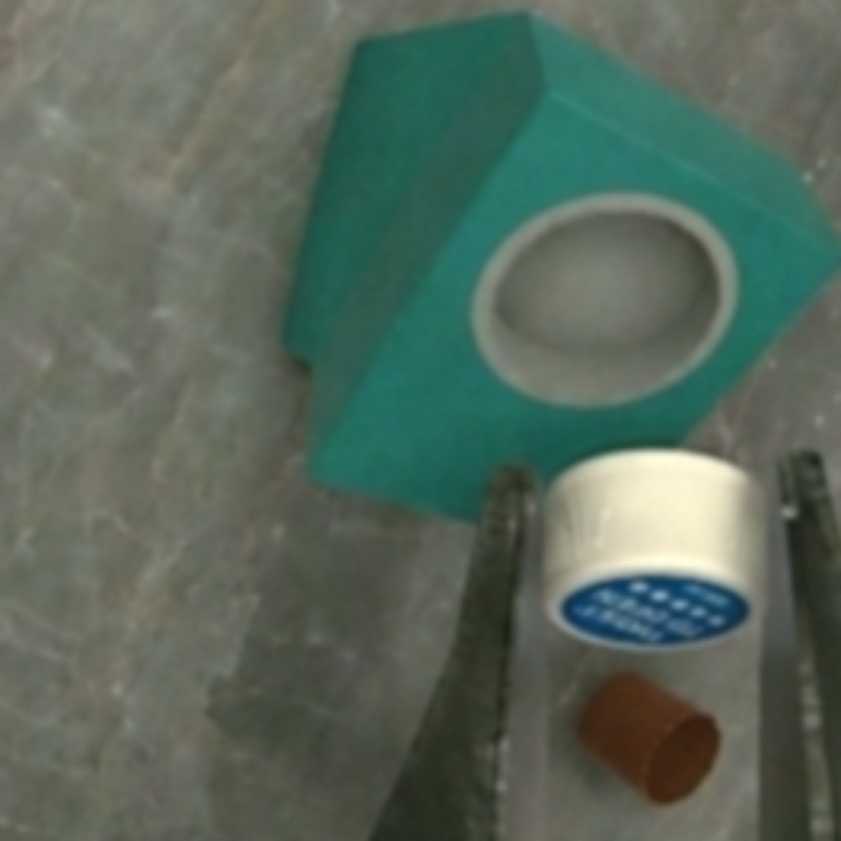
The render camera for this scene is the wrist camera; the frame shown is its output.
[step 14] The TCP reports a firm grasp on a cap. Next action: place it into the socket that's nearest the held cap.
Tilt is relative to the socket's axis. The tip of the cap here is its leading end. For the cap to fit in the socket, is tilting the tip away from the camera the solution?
Yes
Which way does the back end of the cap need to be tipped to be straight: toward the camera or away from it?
The back end needs to be tipped toward the camera.
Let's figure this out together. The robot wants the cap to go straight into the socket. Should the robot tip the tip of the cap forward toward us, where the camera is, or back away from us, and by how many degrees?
Back away from us, 9 degrees.
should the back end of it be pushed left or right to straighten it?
right
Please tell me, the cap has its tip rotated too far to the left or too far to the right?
Too far to the right.
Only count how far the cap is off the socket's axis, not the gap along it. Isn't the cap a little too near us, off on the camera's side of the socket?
No
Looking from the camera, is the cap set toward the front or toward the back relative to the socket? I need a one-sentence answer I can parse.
It is set toward the back.
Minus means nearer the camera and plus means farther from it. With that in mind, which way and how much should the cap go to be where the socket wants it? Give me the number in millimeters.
-16 mm
